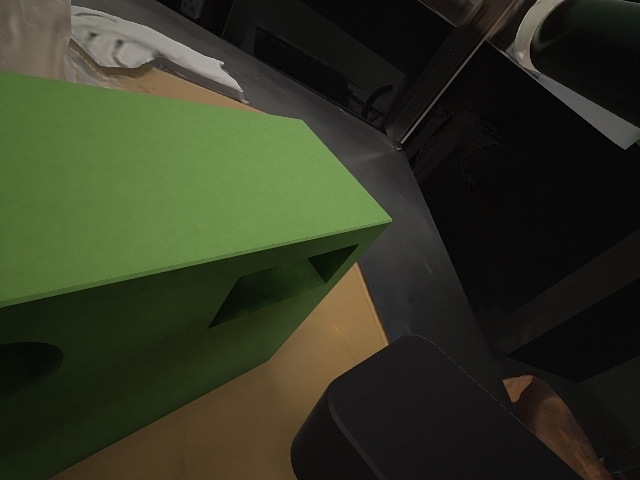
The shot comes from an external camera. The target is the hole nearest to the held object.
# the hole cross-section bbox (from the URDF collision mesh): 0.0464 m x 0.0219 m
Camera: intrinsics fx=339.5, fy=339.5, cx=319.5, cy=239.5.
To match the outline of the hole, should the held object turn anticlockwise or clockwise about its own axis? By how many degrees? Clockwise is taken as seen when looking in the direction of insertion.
anticlockwise, 1.7°
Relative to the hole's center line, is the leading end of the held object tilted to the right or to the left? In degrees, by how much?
left, 7.9°
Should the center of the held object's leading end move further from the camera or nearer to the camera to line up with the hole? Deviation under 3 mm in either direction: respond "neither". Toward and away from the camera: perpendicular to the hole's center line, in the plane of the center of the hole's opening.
neither
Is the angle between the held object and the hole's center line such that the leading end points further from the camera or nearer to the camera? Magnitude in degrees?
further, 11.4°
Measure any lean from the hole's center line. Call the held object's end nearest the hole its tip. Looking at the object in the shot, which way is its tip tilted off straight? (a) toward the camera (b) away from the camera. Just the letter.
b
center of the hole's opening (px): [292, 281]
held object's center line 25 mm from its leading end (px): [435, 465]
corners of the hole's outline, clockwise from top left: [238, 276], [360, 243], [326, 283], [207, 329]
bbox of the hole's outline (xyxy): [207, 243, 360, 329]
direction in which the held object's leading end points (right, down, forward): [-0.65, -0.57, 0.51]
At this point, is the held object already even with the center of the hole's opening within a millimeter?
no
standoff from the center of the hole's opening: 30.0 mm
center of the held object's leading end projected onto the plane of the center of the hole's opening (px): [291, 284]
